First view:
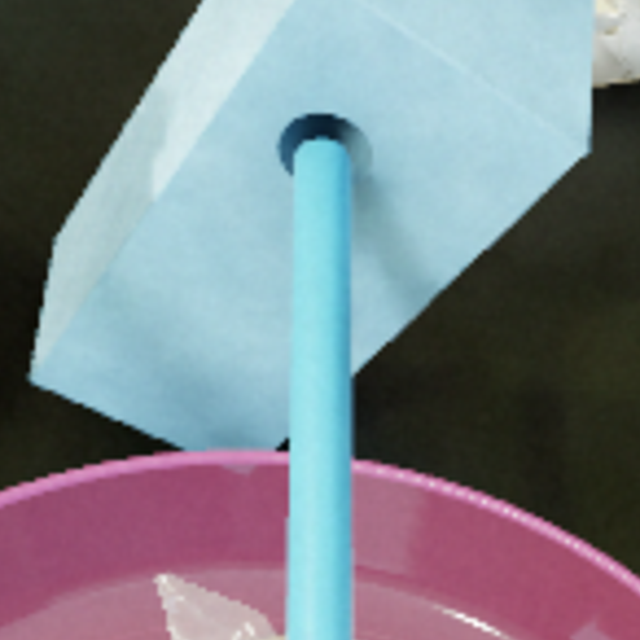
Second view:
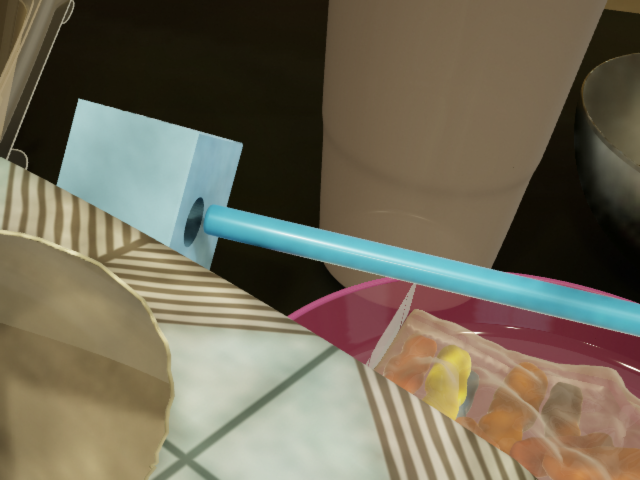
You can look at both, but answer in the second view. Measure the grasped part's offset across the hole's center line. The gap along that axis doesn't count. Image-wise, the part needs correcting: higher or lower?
Lower
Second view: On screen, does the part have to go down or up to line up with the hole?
Down
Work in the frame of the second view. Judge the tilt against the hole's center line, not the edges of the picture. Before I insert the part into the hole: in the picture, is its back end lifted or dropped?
Lifted
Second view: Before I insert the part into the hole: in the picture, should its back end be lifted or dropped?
Dropped
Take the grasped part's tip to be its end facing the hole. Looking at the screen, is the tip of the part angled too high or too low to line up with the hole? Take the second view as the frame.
Too low
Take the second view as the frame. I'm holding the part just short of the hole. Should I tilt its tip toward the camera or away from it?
Away from the camera.
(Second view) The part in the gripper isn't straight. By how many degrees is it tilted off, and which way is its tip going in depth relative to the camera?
4.1°, tip toward the camera
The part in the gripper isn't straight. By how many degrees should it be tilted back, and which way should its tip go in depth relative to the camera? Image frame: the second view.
4.1°, tip away from the camera
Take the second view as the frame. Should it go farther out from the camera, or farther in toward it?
Farther out from the camera, 1.3 mm.
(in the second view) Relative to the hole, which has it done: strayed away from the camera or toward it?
toward
